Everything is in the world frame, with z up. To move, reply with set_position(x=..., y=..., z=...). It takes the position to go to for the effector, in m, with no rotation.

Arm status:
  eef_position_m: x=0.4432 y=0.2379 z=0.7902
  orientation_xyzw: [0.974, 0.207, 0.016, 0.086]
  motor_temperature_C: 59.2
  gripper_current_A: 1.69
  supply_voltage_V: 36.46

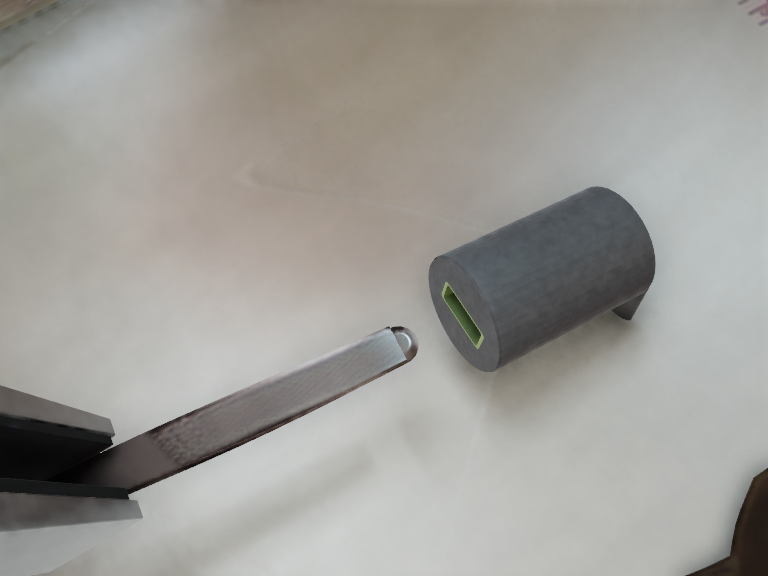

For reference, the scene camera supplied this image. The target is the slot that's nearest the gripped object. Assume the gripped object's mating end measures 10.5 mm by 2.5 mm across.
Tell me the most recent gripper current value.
1.69 A
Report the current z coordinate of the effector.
0.7902
